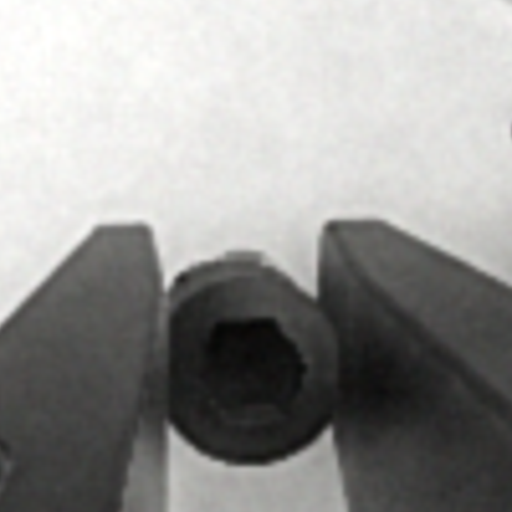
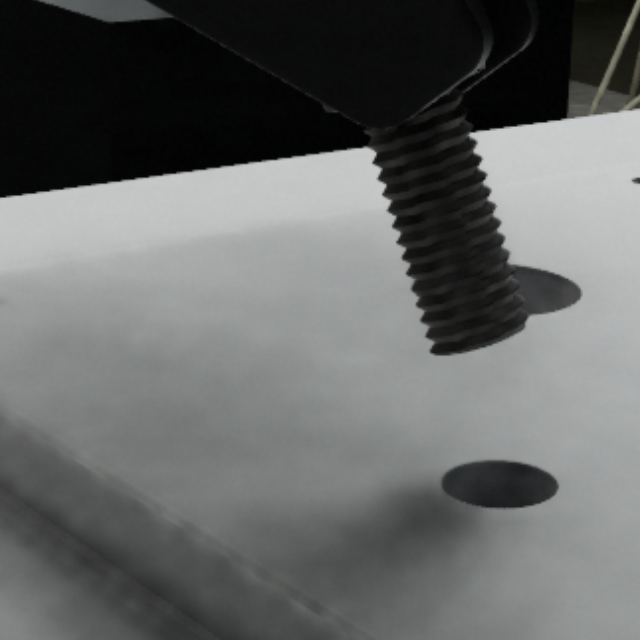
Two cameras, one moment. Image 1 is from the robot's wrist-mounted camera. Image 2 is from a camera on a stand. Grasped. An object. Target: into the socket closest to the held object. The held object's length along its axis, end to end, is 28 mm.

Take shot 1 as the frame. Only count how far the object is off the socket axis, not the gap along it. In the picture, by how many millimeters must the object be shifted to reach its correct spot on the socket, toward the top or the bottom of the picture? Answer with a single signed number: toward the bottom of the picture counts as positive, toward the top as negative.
-3.2 mm
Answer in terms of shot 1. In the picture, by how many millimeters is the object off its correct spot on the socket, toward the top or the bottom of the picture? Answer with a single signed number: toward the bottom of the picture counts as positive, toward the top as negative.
+3.2 mm
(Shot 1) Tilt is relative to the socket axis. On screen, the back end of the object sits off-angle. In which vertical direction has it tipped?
Down
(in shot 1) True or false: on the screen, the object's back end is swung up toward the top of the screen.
False
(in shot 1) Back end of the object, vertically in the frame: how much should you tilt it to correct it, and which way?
20°, up
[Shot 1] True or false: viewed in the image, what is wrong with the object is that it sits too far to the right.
False
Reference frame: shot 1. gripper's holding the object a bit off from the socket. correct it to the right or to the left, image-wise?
to the right
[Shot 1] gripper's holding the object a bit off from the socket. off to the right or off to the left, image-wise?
to the left
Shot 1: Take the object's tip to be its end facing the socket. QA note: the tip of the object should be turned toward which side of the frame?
Left
